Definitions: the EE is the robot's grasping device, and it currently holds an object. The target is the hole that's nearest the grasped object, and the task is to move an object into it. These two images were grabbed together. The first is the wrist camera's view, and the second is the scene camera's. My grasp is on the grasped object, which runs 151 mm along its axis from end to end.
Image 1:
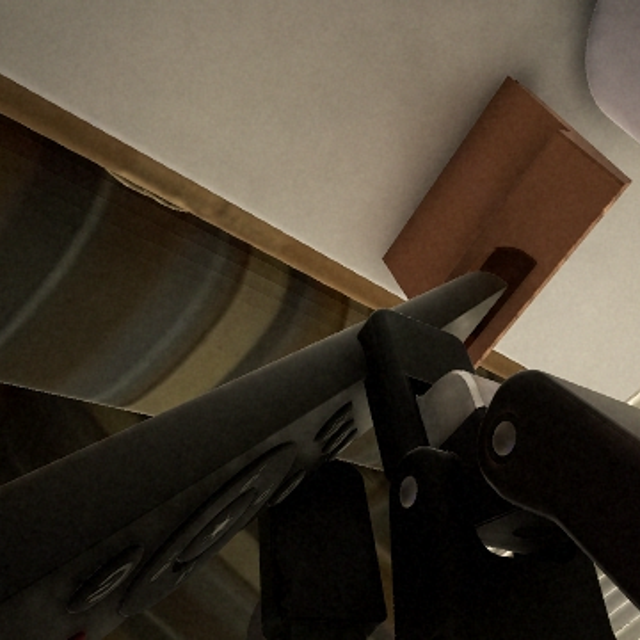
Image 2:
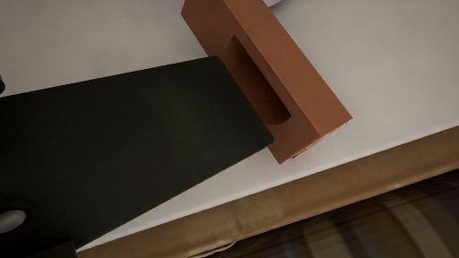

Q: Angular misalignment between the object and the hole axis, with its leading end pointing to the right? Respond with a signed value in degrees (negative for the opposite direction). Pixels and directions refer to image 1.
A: 1.3

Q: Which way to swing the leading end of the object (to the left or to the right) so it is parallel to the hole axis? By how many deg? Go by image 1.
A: 1.3° left

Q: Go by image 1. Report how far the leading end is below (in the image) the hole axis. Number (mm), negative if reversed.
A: 4.7

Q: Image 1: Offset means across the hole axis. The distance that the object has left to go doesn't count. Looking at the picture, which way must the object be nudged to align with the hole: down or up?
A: Up

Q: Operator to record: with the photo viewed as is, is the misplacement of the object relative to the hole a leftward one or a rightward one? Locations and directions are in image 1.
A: Leftward

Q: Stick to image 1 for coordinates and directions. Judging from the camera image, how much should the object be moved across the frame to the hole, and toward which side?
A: 4.0 mm toward the right

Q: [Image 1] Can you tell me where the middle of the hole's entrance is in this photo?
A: [480, 294]

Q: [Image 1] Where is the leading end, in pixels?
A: [456, 316]

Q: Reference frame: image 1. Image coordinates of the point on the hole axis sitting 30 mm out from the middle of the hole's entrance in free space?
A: [447, 315]

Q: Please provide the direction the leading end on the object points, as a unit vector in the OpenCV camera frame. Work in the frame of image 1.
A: [0.35, -0.22, 0.91]

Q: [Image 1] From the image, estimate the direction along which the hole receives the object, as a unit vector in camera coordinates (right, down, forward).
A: [0.33, -0.23, 0.92]

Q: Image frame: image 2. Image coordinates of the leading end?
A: [237, 105]

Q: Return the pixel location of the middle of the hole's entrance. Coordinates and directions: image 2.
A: [251, 85]

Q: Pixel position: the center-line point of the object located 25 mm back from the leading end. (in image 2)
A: [179, 127]

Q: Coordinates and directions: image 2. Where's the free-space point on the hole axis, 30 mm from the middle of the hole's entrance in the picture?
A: [189, 103]

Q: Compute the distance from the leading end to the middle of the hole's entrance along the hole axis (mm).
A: 11.9

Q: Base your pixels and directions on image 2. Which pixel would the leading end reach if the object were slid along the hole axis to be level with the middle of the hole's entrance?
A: [259, 98]

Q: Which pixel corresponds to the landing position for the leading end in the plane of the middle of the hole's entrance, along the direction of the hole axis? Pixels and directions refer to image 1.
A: [468, 308]

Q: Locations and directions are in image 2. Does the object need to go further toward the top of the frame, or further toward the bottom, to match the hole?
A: Further toward the top

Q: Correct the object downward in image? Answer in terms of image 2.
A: No
